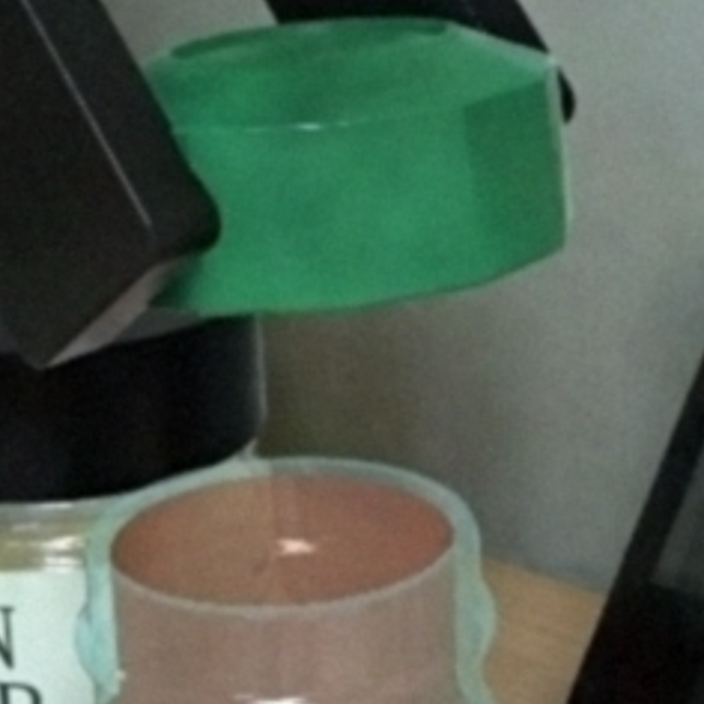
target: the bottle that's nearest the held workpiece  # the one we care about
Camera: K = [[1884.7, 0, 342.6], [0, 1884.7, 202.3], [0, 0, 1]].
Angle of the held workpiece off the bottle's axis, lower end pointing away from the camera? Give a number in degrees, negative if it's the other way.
-1.3
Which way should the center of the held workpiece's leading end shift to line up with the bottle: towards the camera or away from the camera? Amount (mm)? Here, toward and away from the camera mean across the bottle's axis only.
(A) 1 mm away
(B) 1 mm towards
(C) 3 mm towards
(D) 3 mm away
D
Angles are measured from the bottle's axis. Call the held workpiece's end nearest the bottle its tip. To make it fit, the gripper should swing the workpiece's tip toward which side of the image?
Left
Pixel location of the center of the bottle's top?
(281, 528)
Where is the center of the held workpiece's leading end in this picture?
(328, 246)
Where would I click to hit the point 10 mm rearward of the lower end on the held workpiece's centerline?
(317, 129)
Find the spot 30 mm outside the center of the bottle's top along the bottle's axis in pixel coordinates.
(265, 199)
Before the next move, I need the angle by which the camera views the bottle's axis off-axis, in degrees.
66.7
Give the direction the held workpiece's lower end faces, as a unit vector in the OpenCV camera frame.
[0.09, 0.97, 0.21]
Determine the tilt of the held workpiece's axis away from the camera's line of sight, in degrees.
76.4
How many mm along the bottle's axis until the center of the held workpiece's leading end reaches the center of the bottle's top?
26 mm
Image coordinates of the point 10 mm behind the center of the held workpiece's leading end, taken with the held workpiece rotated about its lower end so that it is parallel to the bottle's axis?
(323, 129)
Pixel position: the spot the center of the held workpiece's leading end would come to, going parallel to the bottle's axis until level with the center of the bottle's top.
(340, 539)
